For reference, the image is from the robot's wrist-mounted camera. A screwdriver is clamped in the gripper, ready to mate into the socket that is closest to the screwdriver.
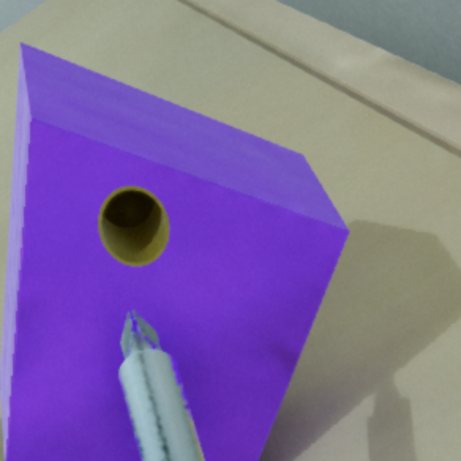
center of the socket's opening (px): [134, 227]
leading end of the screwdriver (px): [130, 311]
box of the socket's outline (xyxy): [101, 190, 166, 262]
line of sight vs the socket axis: 23 degrees
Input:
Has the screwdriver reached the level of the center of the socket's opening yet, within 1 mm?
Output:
no
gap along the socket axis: 18 mm
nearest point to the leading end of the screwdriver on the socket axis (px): [149, 282]
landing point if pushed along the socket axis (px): [117, 255]
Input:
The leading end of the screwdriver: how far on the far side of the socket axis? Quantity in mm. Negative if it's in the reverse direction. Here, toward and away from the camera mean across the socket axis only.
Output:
3
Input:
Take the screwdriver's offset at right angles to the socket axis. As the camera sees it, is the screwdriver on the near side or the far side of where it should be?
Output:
the far side
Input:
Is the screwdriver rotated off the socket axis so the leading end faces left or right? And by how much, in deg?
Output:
left, 1 degree
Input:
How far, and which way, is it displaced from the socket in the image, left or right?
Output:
4 mm left
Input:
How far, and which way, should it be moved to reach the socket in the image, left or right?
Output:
4 mm right
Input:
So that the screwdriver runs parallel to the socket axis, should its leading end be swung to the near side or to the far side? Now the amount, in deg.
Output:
far side, 19 degrees
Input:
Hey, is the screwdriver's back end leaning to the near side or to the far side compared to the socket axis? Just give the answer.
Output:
far side
